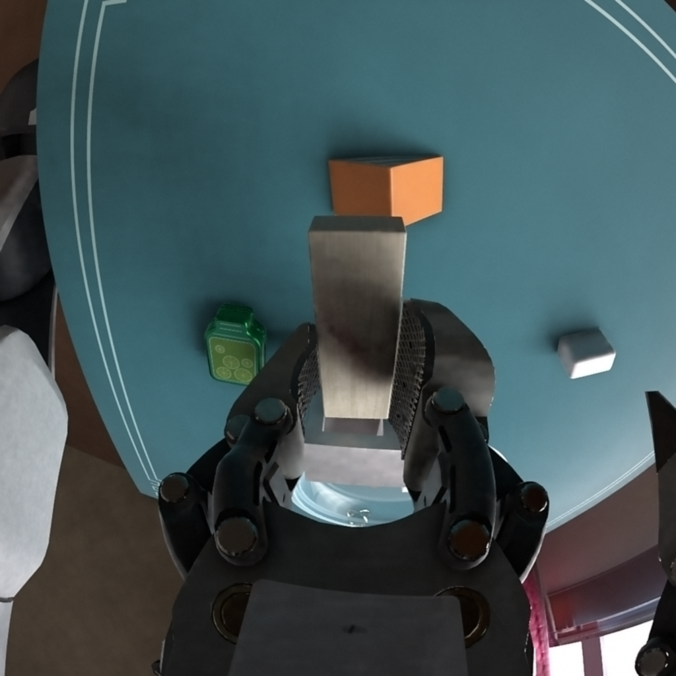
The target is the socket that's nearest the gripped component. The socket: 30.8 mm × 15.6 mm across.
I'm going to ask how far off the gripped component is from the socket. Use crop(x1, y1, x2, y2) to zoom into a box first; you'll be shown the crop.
crop(260, 200, 540, 480)
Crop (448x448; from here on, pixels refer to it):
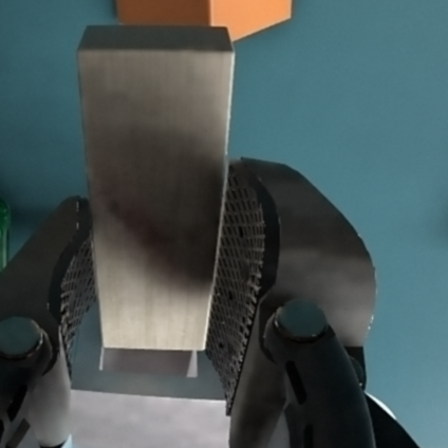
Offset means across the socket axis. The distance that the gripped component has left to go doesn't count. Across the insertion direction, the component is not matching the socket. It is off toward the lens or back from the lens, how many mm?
Toward the lens, 1.6 mm.
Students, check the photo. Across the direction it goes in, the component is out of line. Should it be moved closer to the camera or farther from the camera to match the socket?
Farther
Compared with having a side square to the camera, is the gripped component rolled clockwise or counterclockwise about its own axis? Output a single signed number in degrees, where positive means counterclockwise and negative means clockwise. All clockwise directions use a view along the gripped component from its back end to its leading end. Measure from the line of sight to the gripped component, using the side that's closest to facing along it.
-1
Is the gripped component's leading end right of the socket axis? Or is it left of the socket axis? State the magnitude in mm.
Right, 0.4 mm
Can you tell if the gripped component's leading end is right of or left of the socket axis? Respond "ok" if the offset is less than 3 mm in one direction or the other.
ok
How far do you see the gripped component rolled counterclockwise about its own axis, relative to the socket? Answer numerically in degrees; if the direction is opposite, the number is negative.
0
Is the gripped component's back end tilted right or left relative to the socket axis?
Left
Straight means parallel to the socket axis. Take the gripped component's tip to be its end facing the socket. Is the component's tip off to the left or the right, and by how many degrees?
The right, 5°
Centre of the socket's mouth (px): (149, 354)
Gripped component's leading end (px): (154, 330)
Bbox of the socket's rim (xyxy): [99, 331, 197, 377]
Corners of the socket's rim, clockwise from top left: (103, 331), (196, 338), (197, 377), (99, 370)
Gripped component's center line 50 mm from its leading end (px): (155, 197)
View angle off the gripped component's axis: 38 deg
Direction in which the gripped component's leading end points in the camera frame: [0.03, 0.76, 0.64]
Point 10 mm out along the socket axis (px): (152, 335)
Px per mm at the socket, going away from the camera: 2.5
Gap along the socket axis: 14.6 mm
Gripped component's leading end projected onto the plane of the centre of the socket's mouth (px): (149, 358)
